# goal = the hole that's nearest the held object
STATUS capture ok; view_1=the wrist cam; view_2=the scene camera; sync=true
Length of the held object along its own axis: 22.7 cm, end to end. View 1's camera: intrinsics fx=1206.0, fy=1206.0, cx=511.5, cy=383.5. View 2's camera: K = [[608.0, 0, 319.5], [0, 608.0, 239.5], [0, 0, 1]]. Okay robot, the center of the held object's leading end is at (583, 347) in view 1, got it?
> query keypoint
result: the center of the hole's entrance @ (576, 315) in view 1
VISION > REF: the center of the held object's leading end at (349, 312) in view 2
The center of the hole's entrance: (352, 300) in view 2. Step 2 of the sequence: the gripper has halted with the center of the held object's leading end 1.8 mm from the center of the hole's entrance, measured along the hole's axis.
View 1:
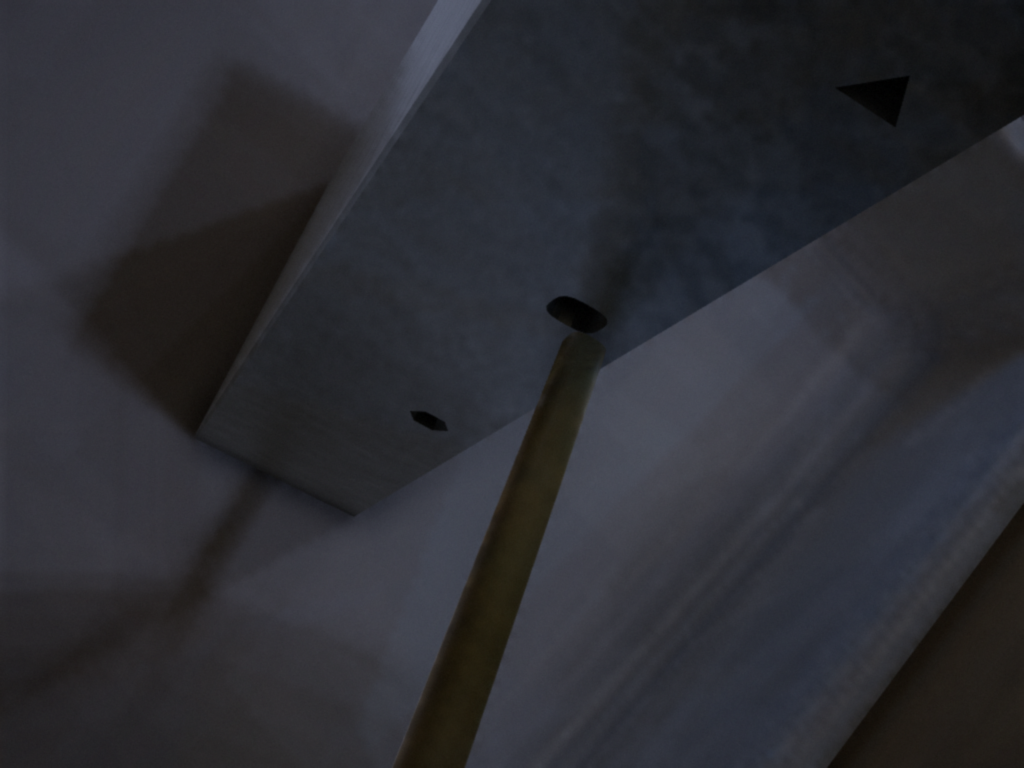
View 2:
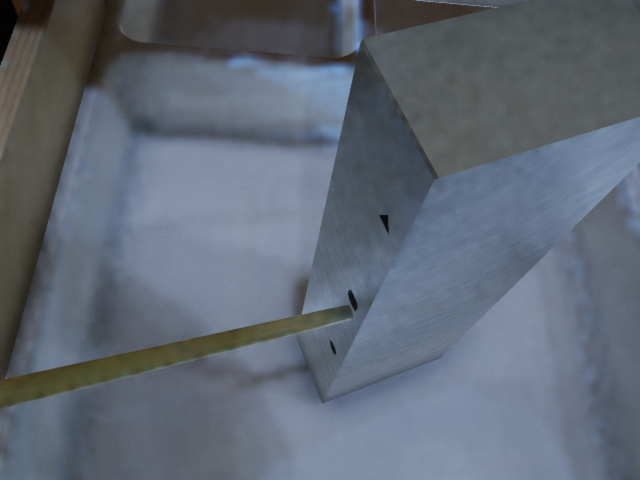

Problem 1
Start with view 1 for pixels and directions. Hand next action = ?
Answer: Tilt the held object's tail end 12 degrees further from the camera, pivoting on its leading end. Shift the held object 2 mm to the left and 2 mm nearer to the camera. Then guide it straight in.
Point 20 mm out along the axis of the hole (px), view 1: (501, 499)
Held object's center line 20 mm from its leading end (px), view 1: (521, 515)
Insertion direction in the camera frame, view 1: [0.36, -0.85, 0.39]
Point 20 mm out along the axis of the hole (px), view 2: (282, 324)
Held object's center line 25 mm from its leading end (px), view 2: (262, 332)
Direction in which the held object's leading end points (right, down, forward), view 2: [0.90, -0.16, 0.41]
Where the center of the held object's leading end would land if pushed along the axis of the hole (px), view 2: (355, 310)
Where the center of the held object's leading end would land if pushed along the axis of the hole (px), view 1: (589, 331)
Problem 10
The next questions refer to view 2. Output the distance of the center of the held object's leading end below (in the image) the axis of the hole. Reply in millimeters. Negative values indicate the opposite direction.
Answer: 3
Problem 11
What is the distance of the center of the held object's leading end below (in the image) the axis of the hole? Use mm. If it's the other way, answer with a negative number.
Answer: 3
